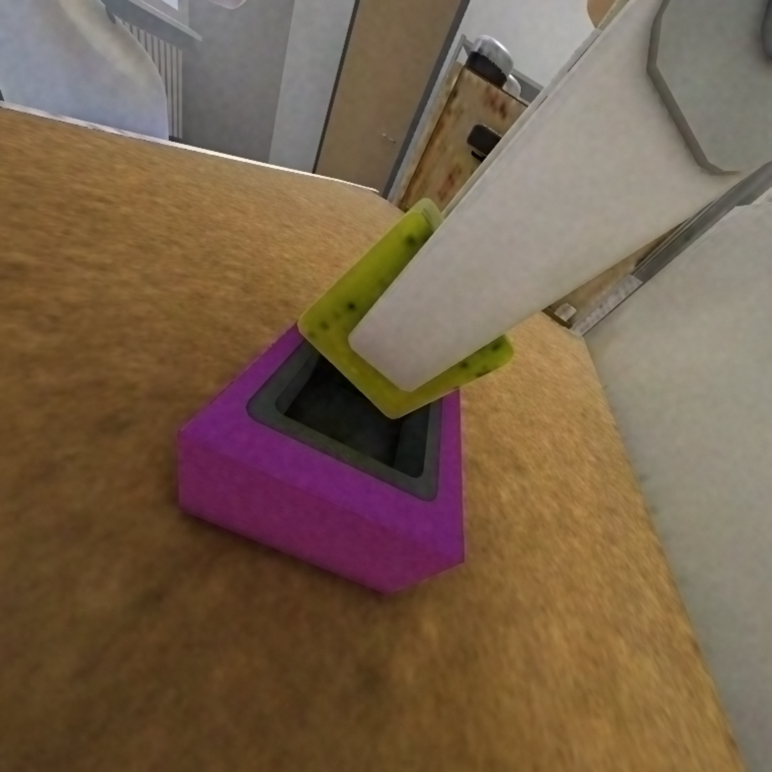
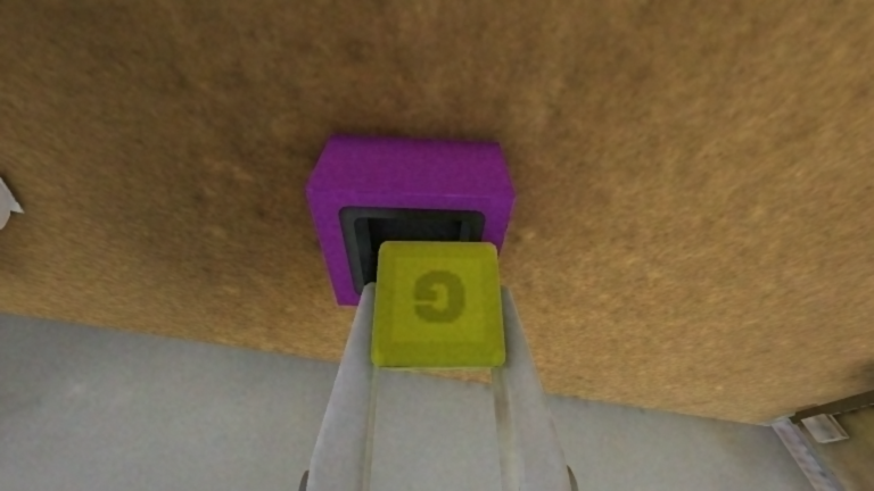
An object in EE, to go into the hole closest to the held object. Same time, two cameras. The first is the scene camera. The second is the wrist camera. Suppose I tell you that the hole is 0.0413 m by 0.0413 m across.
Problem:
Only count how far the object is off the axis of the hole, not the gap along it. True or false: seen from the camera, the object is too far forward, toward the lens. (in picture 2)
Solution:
True

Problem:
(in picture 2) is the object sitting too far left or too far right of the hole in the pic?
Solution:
too far right

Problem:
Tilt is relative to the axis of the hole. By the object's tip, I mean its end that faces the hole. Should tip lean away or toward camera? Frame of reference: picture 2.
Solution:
away
